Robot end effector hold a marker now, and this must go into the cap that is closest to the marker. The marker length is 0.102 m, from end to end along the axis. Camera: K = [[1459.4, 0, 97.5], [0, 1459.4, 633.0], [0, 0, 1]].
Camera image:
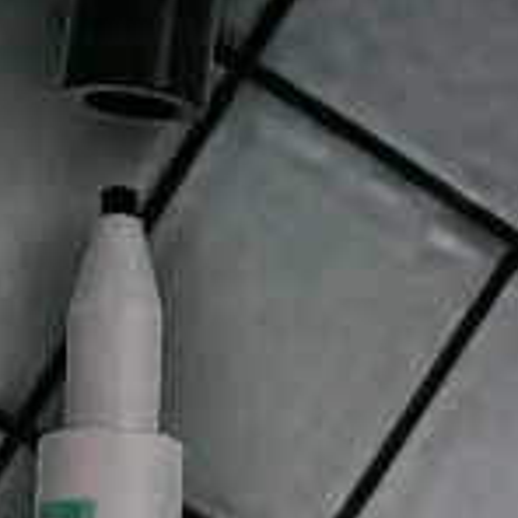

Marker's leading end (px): [119, 192]
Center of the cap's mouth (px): [132, 105]
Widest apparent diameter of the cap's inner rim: 96 px
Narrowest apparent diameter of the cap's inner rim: 23 px
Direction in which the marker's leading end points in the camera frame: [0.04, -1.00, 0.06]

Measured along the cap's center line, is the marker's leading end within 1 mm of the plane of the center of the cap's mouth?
No
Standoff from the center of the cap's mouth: 9 mm
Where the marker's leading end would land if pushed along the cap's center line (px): [129, 109]
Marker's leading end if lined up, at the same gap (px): [121, 189]
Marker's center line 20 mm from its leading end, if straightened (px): [96, 379]

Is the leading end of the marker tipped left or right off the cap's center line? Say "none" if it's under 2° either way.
Left

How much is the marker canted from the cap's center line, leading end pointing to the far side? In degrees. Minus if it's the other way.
11

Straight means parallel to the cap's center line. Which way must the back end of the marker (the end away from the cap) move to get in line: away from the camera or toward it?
Away from the camera
